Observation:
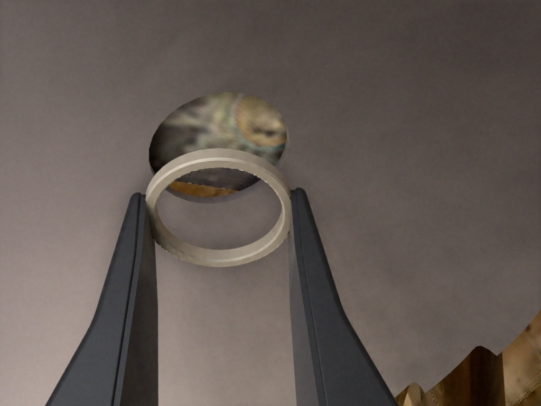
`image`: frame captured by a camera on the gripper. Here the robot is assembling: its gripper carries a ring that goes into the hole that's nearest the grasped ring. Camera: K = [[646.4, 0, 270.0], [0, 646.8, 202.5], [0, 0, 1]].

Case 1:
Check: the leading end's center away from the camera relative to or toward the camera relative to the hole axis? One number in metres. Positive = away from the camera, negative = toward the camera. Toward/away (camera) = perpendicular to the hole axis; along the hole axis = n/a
0.0037

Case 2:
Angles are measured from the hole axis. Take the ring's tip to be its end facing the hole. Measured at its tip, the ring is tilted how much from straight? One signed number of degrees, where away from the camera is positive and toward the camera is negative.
+4°

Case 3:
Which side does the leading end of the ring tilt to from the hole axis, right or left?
right

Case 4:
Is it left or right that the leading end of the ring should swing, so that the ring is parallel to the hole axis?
left

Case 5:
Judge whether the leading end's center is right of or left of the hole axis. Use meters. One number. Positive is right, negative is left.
-0.0032

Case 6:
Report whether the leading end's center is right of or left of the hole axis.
left
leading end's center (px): (219, 206)
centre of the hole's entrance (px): (220, 151)
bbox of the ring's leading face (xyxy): [144, 148, 293, 256]
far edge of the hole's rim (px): (233, 200)
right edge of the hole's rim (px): (289, 133)
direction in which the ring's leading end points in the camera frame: [-0.05, -0.68, 0.74]
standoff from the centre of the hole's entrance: 0.0121 m
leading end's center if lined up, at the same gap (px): (231, 190)
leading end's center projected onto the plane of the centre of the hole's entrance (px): (209, 167)
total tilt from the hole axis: 11 degrees
